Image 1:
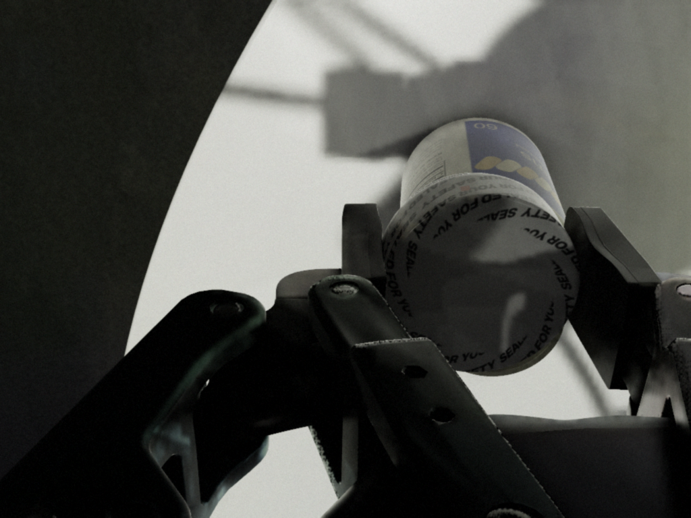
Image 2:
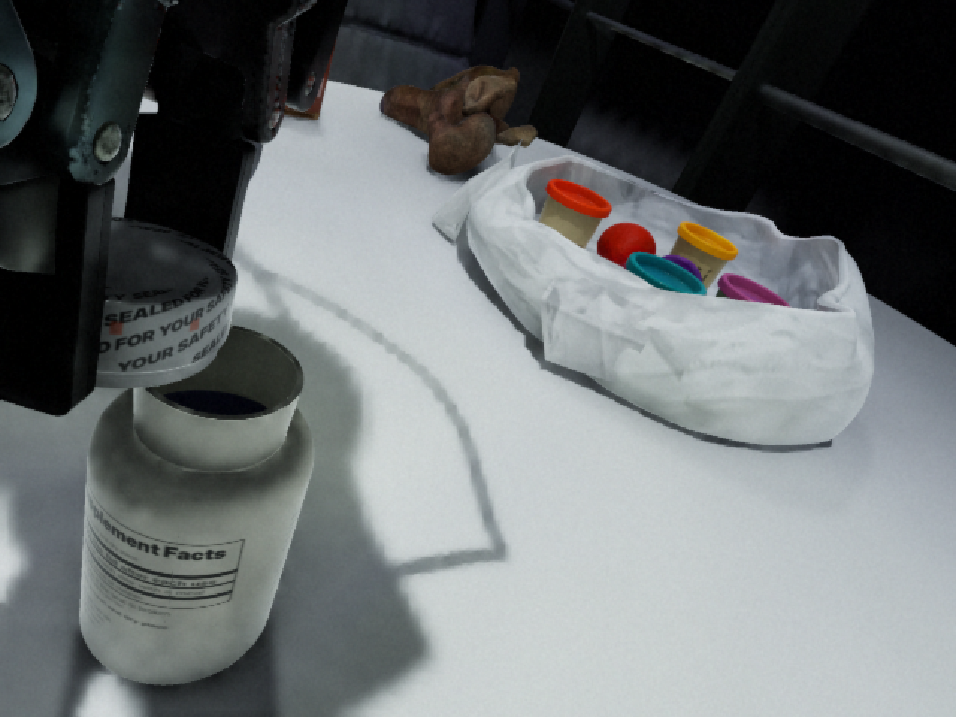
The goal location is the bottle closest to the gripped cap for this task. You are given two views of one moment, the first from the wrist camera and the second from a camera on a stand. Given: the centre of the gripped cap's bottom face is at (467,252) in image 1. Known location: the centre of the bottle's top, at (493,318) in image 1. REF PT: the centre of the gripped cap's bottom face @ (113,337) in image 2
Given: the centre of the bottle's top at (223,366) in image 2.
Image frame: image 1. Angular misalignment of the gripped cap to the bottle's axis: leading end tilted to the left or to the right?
left
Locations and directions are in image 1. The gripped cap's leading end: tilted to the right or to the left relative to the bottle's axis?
left
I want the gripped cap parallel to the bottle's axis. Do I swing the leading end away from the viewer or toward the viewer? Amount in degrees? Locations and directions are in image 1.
1 deg toward
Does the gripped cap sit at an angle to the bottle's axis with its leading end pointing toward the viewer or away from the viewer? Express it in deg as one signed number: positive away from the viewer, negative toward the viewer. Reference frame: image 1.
1
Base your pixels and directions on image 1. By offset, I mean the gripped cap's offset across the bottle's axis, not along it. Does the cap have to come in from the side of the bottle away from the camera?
No
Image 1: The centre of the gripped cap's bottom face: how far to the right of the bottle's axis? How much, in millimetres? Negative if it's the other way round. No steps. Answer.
-3.8
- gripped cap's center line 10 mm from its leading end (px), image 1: (475,272)
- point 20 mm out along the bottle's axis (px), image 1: (501,368)
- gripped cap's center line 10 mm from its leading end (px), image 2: (117,289)
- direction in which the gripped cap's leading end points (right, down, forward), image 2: [-0.32, 0.86, 0.41]
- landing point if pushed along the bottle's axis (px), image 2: (112,352)
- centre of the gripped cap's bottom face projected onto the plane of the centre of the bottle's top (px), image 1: (466,245)
